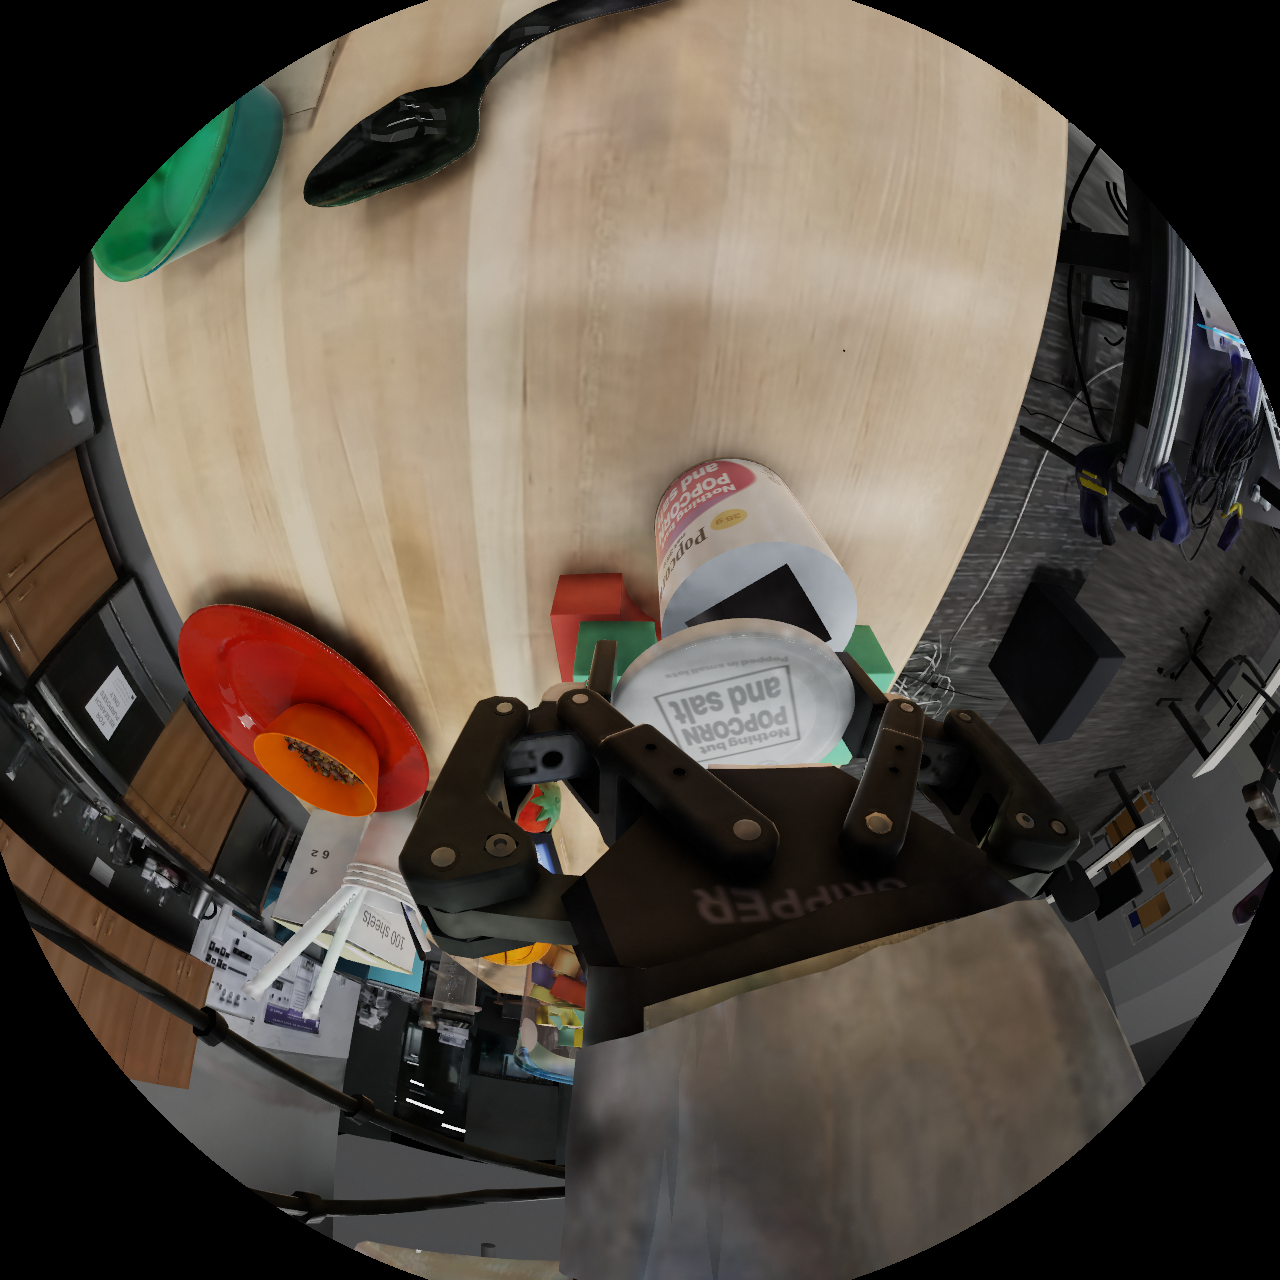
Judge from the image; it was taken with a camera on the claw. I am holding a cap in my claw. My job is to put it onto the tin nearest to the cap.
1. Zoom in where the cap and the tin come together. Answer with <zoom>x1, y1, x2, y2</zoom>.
<zoom>530, 410, 1050, 930</zoom>
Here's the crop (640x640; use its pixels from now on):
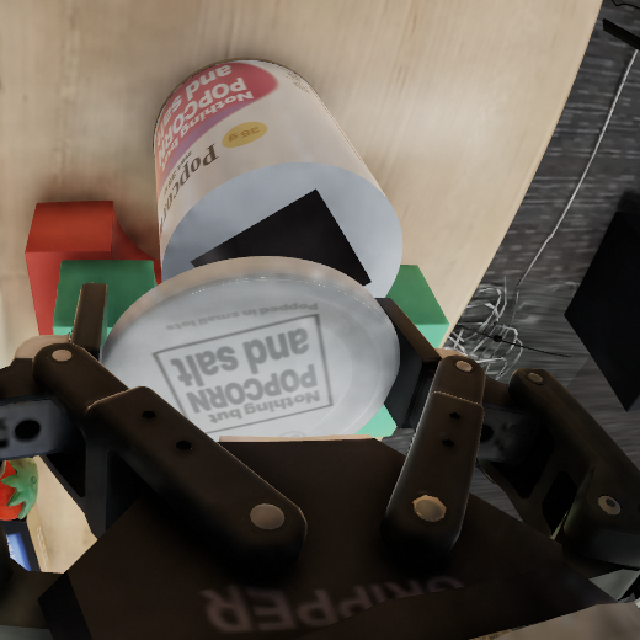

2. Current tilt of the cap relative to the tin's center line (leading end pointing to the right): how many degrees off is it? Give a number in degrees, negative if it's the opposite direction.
1.3

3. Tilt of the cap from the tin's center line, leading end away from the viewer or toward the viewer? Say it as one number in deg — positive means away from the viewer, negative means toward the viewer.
1.1

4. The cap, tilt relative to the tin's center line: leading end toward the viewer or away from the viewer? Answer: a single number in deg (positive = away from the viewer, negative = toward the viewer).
1.1

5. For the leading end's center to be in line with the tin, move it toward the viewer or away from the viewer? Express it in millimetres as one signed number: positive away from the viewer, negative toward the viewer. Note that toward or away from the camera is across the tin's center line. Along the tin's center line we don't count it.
-3.4

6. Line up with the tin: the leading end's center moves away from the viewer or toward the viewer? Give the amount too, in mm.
Toward, 3.4 mm

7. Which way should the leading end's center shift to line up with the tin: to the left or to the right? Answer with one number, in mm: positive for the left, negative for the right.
-17.3

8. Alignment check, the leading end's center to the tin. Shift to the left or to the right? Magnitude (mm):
Right, 17.3 mm

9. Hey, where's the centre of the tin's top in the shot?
[286, 272]

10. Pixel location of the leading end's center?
[248, 373]

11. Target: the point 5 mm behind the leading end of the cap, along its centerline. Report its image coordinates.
[250, 388]

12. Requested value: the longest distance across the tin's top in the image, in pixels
247 px

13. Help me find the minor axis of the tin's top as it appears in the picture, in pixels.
188 px

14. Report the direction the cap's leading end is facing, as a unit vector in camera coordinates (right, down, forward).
[0.02, -0.64, 0.77]

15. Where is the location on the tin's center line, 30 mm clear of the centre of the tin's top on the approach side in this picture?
[309, 346]

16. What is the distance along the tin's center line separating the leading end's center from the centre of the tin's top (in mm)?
31.0 mm

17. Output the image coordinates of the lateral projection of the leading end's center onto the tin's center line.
[310, 349]

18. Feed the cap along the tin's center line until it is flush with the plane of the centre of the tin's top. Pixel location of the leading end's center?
[233, 295]

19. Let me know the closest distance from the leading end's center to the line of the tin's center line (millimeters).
17.6 mm
